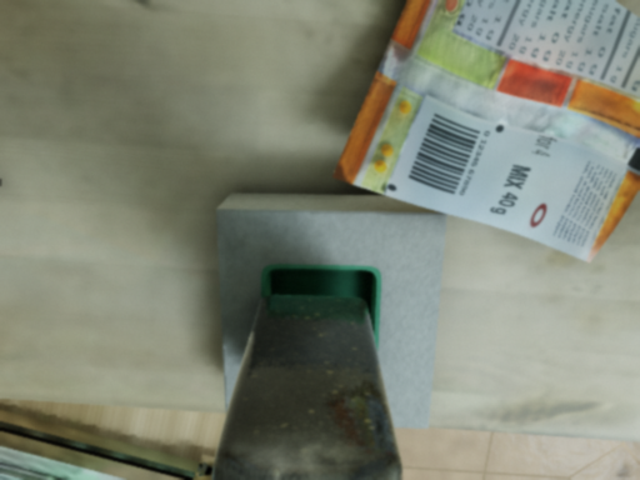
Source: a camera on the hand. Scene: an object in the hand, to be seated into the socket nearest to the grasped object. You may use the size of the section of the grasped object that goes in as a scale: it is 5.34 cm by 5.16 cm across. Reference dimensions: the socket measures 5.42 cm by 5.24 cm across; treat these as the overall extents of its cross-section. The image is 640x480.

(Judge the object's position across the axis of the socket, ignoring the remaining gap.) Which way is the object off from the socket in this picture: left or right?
left
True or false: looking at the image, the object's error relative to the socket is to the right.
False
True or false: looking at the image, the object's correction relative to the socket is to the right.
True
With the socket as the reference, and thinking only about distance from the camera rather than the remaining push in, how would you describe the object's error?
Further from the camera than the target
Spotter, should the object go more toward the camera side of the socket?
Yes
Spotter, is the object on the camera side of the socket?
No
